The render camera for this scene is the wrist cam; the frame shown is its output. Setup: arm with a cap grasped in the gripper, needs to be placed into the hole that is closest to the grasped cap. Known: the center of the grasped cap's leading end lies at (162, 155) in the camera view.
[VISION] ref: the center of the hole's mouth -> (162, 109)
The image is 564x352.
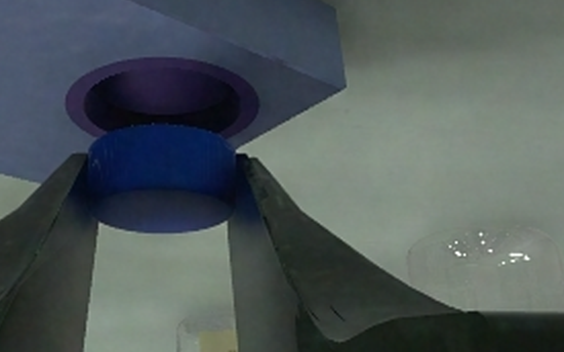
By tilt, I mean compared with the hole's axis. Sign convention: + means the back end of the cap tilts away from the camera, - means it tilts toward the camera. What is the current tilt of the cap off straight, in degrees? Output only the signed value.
+2
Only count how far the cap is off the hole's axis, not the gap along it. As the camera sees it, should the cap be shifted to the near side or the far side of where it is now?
the near side
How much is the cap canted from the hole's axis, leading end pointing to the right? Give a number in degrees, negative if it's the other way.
1
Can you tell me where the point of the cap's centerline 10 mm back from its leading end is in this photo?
(161, 202)
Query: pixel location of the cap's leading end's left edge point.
(87, 154)
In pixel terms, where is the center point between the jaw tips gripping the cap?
(162, 152)
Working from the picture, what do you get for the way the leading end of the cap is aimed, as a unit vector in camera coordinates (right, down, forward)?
[-0.01, -0.87, 0.49]
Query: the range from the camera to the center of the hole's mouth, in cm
15.1 cm
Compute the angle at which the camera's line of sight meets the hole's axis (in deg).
61
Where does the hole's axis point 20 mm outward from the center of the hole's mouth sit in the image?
(161, 198)
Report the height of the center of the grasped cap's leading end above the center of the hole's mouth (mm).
9.6
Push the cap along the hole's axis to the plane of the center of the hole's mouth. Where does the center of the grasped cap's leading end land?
(163, 114)
